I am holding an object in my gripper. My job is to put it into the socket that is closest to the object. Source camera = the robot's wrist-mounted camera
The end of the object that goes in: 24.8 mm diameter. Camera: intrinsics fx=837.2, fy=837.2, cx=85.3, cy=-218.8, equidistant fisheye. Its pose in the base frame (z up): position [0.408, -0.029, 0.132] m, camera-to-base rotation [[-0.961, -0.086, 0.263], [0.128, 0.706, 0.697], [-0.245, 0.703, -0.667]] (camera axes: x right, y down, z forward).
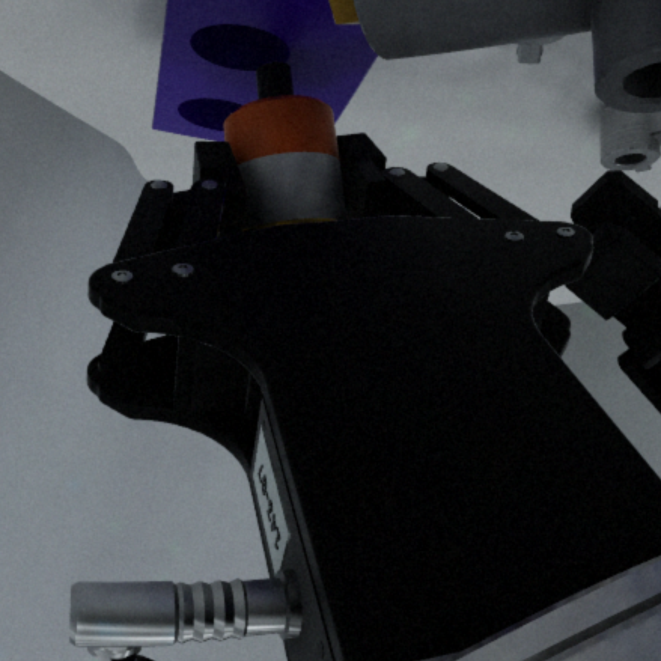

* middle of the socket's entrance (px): (239, 48)
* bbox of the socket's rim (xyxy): [190, 24, 289, 70]
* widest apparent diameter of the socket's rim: 101 px
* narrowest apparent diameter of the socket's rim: 45 px
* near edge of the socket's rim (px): (242, 25)
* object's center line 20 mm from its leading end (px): (280, 140)
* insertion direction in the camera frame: [0.25, -0.70, 0.67]
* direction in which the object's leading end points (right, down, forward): [0.02, -0.70, 0.71]
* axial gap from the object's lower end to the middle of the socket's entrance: 3.8 mm
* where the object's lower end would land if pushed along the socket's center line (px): (275, 54)
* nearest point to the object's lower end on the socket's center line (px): (237, 61)
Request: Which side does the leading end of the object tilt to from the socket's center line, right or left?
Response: left
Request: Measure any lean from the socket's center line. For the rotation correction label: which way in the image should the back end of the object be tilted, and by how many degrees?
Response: Left, 13.1°
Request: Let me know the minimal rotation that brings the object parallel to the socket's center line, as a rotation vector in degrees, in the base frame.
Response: [0, 13, 0]
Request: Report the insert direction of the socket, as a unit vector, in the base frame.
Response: [0.00, 0.00, -1.00]
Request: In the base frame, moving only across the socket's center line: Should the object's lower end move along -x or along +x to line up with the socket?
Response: +x
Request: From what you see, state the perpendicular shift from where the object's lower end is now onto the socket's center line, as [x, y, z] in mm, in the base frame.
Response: [9.2, -1.1, 0.0]
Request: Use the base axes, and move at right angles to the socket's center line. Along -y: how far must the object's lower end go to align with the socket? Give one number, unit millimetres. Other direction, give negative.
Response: +1.1
